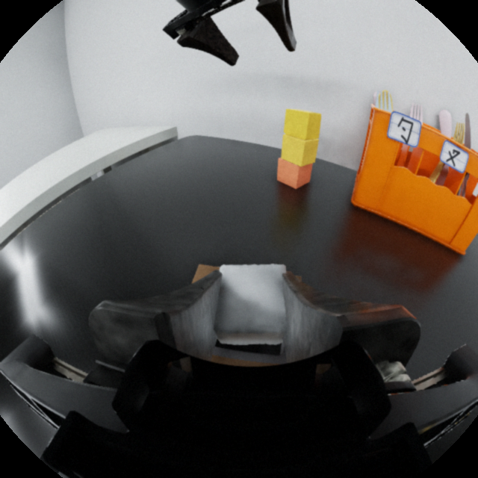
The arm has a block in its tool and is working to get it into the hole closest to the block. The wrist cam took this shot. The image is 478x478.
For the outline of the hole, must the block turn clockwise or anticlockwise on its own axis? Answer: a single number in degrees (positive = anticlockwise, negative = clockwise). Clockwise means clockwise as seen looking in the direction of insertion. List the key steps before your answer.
Across its bottom, its midline runs from [219, 314] to [281, 315]
Matched to the hole, that would run from [220, 310] to [281, 319]
So it's rolled about 8° anticlockwise
=> -8

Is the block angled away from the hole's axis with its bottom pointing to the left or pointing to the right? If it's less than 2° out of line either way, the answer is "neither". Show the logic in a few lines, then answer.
Bottom at [250, 315]
20 mm back along its center line: [250, 301]
If it were straight, that would be at [251, 297]
The difference has a component of 0.5 px to the left
At about 2.14 px/mm, that's 0.5 / 2.14 = 0.2 mm
Its upper end leans asin(0.2 / 20) = 1° that way, so its bottom points to the right
=> neither

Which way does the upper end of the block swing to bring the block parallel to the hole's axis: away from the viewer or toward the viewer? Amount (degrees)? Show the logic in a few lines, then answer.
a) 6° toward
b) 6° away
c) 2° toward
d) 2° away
If it were straight, the block would be seen about 25° from end-on
It's seen about 19° from end-on
Its upper end leans 25 - 19 = 6° toward the viewer, so its bottom points away from the viewer
=> b

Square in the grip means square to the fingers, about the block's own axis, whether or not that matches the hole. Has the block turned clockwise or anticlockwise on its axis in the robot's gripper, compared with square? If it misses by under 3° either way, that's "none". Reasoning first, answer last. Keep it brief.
Across its bottom, its midline runs from [219, 314] to [281, 315]
Square in the fingers, that would run from [219, 314] to [282, 315]
So it's rolled about 0°
=> none

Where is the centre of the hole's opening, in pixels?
[251, 318]

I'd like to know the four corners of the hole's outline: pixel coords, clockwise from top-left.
[224, 284], [288, 292], [283, 356], [208, 345]

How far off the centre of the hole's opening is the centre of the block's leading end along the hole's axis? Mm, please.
2.0 mm

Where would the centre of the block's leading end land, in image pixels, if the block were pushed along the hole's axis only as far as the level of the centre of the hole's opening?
[250, 316]

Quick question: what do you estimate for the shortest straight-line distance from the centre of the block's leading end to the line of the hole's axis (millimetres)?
1.0 mm
